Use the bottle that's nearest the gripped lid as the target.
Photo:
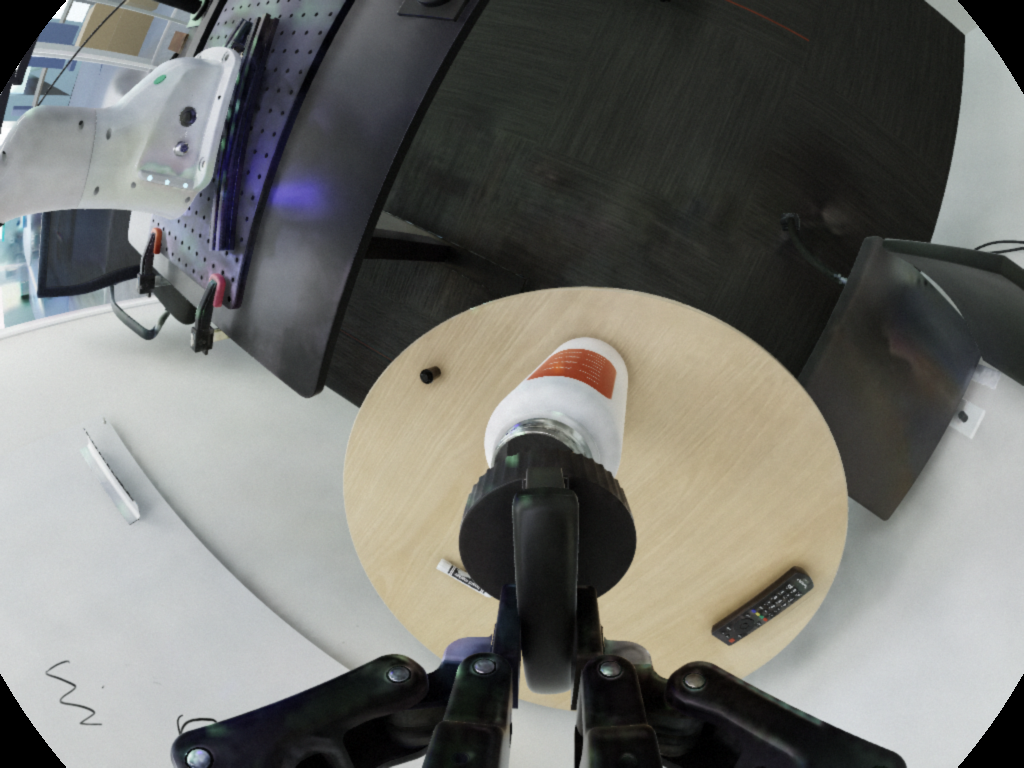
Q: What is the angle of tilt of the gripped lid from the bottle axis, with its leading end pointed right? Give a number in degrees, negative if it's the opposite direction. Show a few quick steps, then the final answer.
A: Leading end at (546, 520)
50 mm back along its center line: (547, 607)
If it were straight, that would be at (511, 603)
The difference has a component of 33.8 px right
At about 3.1 px/mm, that's 33.8 / 3.1 = 10.9 mm
Its tail end leans asin(10.9 / 50) = 13° that way, so its leading end points left
Answer: -13

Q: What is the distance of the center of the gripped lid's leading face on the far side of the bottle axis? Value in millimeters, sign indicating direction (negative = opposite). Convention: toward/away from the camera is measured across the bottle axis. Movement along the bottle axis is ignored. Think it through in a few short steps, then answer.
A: Leading end at (546, 520), bottle at (537, 477)
Gap along the axis ≈ 59.7 mm
Pushed straight on, it lands at (570, 460)
Its miss has a component of 28.6 px toward the camera
Scale that way ≈ 1.56 px/mm
Offset = 28.6 / 1.56 = 18.3 mm
Answer: -18.3

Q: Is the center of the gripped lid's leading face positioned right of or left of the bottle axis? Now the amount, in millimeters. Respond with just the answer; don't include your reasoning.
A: Right, 13.1 mm
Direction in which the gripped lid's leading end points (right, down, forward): [0.07, -0.27, 0.96]
